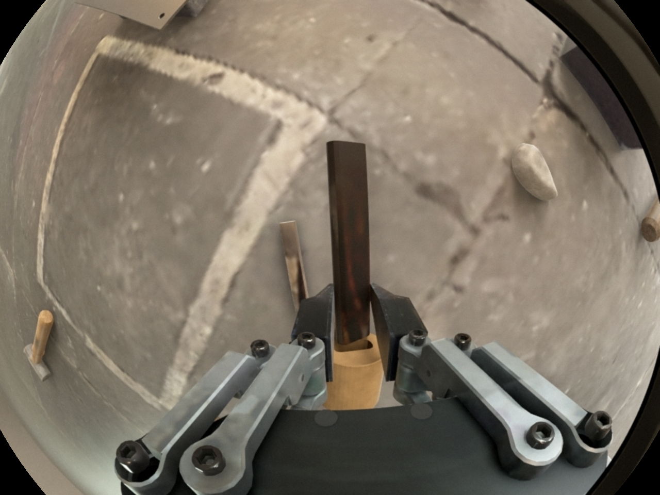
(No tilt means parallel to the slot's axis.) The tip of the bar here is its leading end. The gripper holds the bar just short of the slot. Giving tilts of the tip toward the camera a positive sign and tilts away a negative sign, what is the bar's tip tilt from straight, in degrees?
-2°
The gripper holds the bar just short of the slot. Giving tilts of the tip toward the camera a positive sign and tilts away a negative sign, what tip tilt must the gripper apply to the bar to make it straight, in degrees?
+2°
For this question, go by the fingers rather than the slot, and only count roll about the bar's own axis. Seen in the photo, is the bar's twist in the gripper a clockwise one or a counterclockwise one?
It's a counterclockwise twist.
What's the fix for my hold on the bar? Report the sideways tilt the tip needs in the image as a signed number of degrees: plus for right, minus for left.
-5°
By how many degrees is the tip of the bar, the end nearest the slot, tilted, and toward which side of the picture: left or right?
5° to the right
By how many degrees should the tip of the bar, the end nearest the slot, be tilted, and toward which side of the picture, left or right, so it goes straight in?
5° to the left
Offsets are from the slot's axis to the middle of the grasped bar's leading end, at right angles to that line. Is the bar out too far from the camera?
Yes
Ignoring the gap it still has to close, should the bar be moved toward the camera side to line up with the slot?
Yes
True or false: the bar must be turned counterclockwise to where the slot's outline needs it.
False
